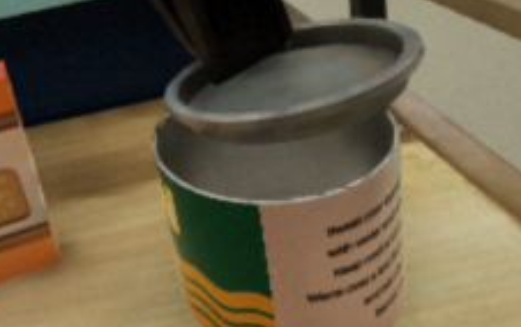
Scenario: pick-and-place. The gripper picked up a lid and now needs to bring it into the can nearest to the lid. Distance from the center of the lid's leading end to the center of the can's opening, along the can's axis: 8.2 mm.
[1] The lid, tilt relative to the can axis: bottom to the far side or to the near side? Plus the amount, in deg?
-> near side, 6 deg

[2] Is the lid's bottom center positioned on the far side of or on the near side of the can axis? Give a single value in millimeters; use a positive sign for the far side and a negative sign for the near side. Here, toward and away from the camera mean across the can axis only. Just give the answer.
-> +4.1

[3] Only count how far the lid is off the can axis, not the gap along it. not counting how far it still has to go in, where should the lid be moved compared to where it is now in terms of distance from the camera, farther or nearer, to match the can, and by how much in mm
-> nearer, 4.1 mm

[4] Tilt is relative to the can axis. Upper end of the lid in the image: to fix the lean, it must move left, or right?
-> right

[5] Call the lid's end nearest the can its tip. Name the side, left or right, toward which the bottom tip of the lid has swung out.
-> right
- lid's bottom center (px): (291, 92)
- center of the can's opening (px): (267, 127)
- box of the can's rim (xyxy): [157, 77, 393, 200]
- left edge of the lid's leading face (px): (188, 114)
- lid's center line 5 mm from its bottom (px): (286, 75)
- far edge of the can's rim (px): (264, 77)
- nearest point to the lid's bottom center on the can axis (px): (264, 101)
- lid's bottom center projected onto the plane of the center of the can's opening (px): (294, 118)
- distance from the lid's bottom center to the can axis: 8.3 mm
